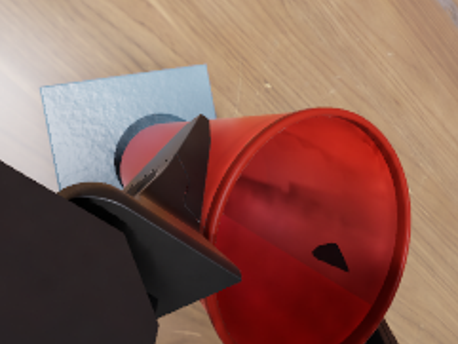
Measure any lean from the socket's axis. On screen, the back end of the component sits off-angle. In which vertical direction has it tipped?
Down
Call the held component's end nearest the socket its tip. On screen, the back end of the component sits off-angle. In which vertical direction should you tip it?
Up
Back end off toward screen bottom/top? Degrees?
Toward screen bottom, 4°
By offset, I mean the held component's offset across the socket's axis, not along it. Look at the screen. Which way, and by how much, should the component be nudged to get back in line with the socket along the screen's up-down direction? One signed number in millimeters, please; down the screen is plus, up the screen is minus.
-3 mm
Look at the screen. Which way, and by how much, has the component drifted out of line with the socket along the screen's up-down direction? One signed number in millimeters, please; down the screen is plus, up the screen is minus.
+3 mm
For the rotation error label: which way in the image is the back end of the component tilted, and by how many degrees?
Right, 6°
